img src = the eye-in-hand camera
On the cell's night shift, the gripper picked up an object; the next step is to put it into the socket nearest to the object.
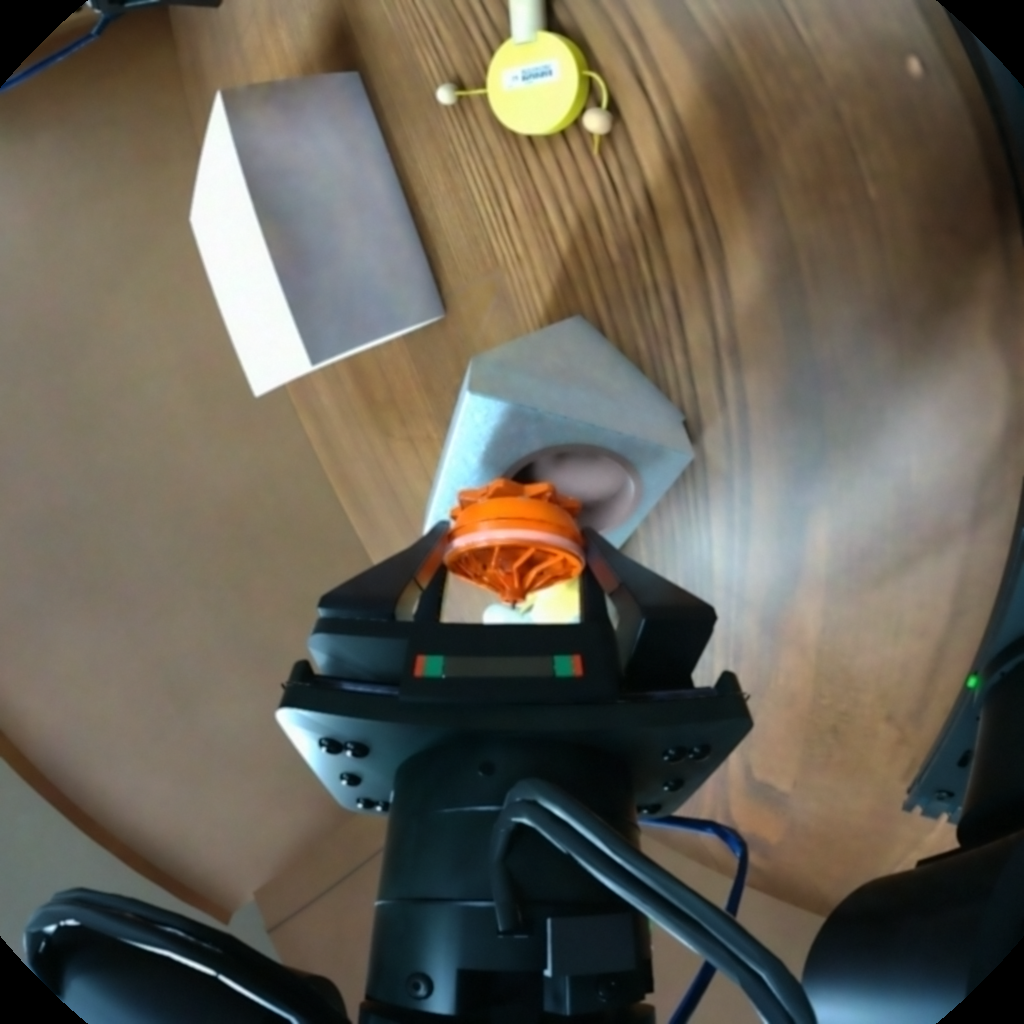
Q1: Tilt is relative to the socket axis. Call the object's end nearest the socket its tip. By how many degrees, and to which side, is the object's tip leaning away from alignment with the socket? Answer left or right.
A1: 3 degrees, right
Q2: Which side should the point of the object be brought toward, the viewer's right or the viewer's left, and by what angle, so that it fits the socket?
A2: The viewer's left, 3°
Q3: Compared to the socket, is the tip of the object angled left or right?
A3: Right.
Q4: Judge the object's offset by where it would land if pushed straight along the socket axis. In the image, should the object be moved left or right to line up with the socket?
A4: Right
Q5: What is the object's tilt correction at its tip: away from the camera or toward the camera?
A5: The tip needs 14° away from the camera.
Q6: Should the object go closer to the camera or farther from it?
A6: Farther
